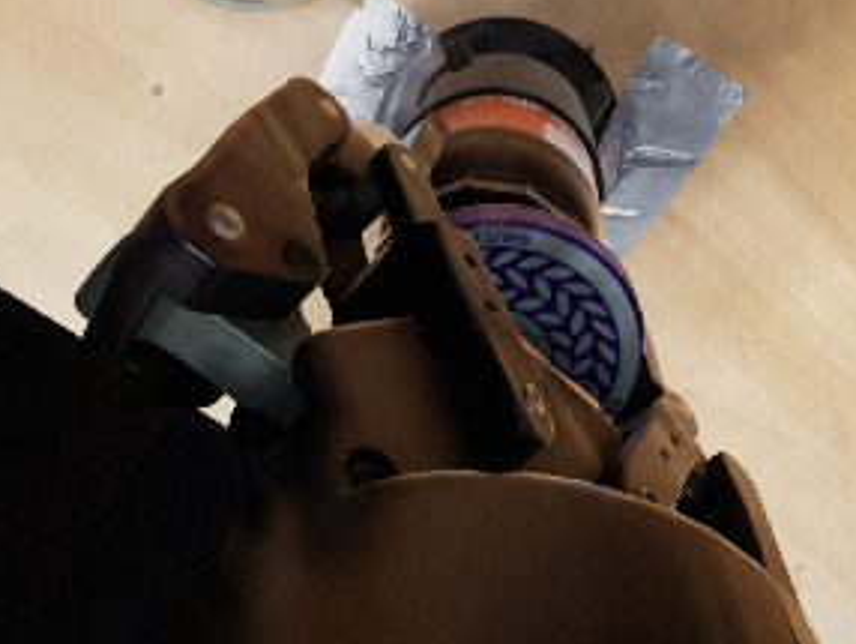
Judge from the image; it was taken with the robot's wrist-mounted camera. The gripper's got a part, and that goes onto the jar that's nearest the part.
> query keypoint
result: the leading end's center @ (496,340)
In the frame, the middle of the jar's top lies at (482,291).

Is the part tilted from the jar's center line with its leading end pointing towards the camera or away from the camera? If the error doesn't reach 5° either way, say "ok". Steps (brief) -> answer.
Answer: If it were straight, the part would be seen about 35° from end-on
It's seen about 32° from end-on
Its rear end leans 35 - 32 = 3° towards the camera, so its leading end points away from the camera
So: ok

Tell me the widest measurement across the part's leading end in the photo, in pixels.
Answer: 292 px

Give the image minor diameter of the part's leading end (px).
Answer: 251 px

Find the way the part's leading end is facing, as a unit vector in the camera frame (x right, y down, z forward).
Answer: [-0.03, -0.36, 0.93]

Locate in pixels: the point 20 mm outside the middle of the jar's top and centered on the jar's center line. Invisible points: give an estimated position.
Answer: (477,334)

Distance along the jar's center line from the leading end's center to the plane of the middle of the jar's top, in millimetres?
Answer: 25.7 mm

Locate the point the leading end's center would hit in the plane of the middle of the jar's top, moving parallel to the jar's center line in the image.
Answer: (500,283)

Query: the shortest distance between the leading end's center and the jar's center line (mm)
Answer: 5.5 mm
